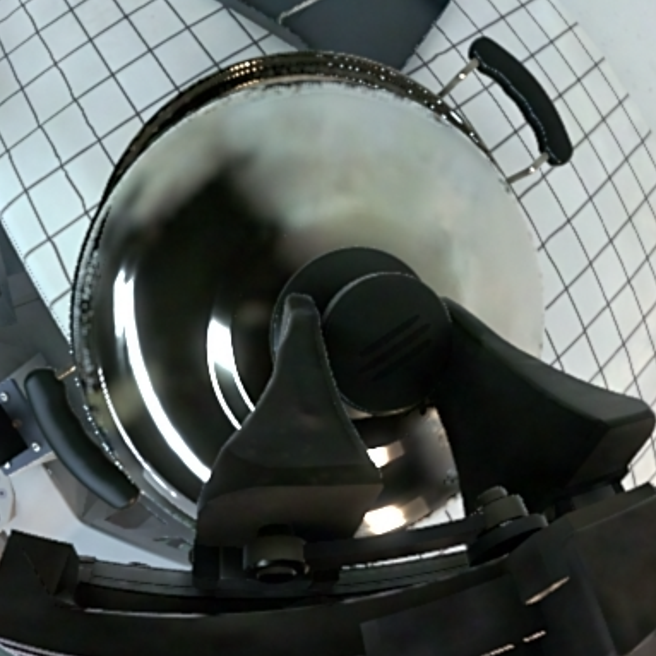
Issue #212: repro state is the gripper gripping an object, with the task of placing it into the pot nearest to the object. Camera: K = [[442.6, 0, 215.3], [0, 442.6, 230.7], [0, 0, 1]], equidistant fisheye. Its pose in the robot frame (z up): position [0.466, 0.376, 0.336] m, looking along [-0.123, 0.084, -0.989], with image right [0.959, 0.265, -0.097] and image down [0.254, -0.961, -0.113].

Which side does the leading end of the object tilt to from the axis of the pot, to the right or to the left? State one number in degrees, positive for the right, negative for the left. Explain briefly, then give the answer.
Leading end at (326, 324)
50 mm back along its center line: (362, 337)
If it were straight, that would be at (350, 339)
The difference has a component of 12.2 px to the right
At about 3.16 px/mm, that's 12.2 / 3.16 = 3.9 mm
Its tail end leans asin(3.9 / 50) = 4° that way, so its leading end points to the left
So: -4
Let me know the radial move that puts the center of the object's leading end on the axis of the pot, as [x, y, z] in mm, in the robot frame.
[-5.9, 24.0, 0.0]
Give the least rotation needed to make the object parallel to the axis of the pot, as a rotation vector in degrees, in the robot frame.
[2, -4, 0]
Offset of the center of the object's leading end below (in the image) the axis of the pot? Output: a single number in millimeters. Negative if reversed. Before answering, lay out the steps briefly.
Leading end at (326, 324), pot at (319, 267)
Gap along the axis ≈ 24.6 mm
Pushed straight in, it lands at (318, 319)
Its miss has a component of 52.5 px toward the bottom of the picture
Scale that way ≈ 2.12 px/mm
Offset = 52.5 / 2.12 = 24.8 mm
So: 24.8
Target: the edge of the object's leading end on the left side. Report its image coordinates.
(69, 322)
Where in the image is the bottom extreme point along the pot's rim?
(313, 485)
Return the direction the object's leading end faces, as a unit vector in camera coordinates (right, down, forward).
[0.02, 0.13, 0.99]
